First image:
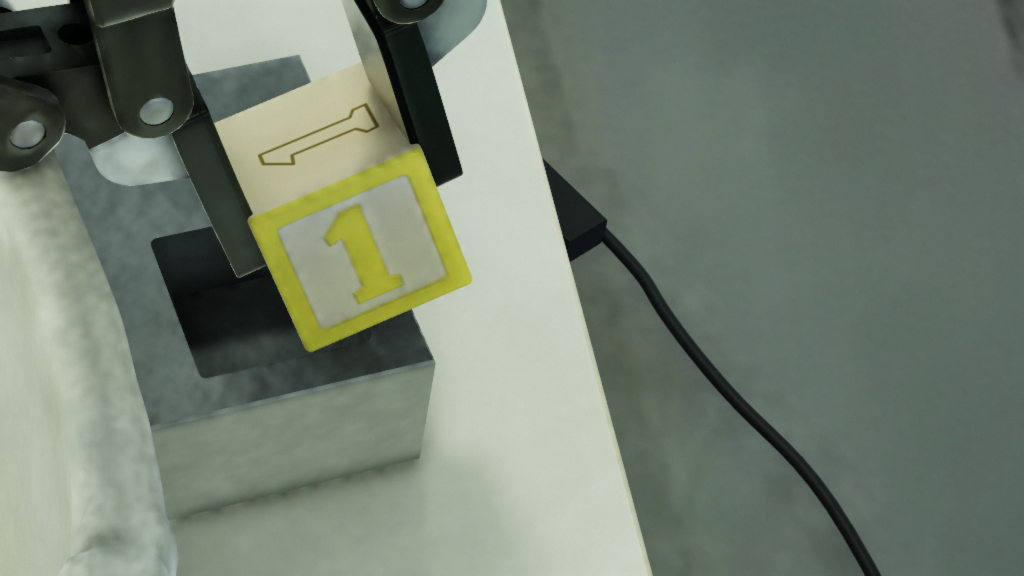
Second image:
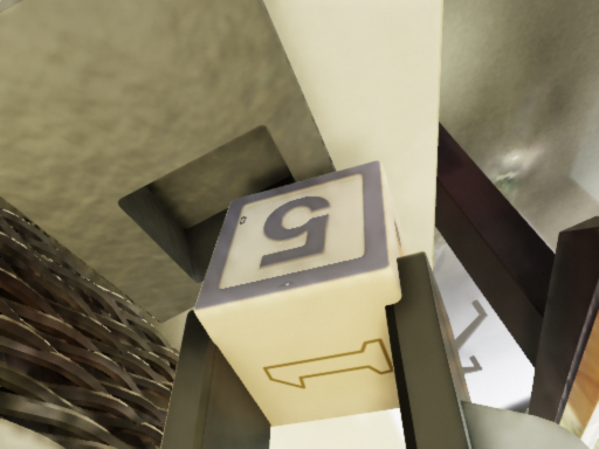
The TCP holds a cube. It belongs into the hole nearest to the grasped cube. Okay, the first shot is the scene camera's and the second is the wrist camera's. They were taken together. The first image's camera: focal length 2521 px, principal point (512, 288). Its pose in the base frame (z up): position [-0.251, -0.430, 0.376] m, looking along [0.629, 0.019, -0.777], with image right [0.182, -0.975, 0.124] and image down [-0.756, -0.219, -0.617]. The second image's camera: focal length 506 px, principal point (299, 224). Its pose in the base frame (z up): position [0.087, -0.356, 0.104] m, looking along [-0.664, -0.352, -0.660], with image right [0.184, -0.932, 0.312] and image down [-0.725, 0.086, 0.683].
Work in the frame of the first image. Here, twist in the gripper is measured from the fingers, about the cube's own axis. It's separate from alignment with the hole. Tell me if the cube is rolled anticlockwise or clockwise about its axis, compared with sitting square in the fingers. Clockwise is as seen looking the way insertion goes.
clockwise

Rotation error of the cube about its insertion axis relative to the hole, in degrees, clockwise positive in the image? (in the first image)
+2

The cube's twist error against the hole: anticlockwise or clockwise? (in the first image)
The twist error is clockwise.

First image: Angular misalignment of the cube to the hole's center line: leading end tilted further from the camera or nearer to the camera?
nearer

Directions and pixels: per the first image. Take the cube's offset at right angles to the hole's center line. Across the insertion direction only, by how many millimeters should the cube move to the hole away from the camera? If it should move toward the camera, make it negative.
+2.2 mm

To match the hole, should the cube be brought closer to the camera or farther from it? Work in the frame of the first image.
Farther

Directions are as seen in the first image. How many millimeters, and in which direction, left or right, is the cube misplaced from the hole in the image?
18.1 mm, right

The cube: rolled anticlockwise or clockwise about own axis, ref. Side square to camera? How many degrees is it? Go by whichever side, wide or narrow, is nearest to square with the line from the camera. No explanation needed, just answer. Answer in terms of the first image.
2° anticlockwise

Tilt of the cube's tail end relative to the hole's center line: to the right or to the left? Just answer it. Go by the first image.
left

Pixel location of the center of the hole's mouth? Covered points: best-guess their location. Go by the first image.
(260, 289)

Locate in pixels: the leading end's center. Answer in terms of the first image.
(368, 269)

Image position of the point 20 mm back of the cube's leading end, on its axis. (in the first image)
(332, 180)

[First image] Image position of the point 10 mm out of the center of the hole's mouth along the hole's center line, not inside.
(263, 252)

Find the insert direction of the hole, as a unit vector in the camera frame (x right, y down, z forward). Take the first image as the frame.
[-0.12, 0.62, 0.78]

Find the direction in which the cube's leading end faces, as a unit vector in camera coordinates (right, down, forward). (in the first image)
[0.26, 0.73, 0.63]

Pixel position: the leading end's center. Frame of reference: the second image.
(327, 241)

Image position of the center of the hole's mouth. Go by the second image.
(227, 213)

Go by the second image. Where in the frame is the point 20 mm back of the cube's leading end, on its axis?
(323, 311)

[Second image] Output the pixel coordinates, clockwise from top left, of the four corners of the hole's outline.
(114, 201), (264, 123), (317, 223), (197, 284)

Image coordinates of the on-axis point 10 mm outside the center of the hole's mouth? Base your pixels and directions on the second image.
(238, 248)

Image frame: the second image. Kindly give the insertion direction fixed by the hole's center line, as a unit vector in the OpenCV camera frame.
[-0.31, -0.68, 0.66]

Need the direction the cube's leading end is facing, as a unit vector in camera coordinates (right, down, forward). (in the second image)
[0.07, -0.58, 0.81]

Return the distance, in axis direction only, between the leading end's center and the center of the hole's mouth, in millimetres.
11.1

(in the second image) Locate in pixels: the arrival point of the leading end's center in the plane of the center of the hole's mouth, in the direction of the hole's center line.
(309, 205)

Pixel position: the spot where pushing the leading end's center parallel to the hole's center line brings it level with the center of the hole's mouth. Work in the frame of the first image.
(363, 309)

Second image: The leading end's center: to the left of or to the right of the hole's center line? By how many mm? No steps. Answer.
16.8 mm right

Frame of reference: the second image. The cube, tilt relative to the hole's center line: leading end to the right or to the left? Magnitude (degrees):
19° right
